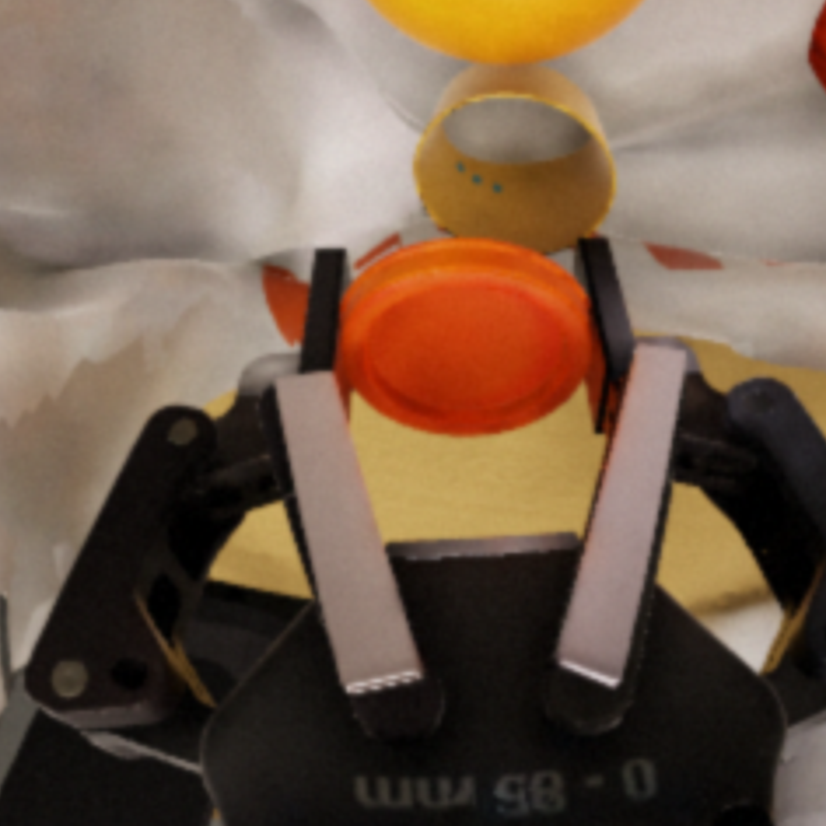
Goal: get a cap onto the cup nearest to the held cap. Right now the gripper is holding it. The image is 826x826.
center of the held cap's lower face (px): (466,333)
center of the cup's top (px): (514,180)
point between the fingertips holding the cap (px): (462,266)
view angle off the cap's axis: 44.5°
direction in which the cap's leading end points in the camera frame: [-0.04, -0.62, 0.79]
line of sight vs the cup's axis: 34.8°
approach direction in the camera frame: [0.08, -0.63, 0.77]
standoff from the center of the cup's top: 33.8 mm
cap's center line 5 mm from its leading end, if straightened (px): (463,351)
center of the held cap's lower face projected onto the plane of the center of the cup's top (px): (481,231)
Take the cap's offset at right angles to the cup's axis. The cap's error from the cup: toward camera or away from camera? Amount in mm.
Away from camera, 15.6 mm.
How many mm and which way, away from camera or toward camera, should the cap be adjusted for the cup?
15.6 mm toward the camera.
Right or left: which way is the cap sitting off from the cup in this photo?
left
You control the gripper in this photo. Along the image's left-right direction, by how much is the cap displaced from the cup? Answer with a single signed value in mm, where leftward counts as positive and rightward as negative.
+6.2 mm
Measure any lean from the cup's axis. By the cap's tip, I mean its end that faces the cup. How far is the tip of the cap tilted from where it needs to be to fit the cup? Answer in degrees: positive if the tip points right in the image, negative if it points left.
-6.7°
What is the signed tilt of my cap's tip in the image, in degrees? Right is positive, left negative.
-6.7°
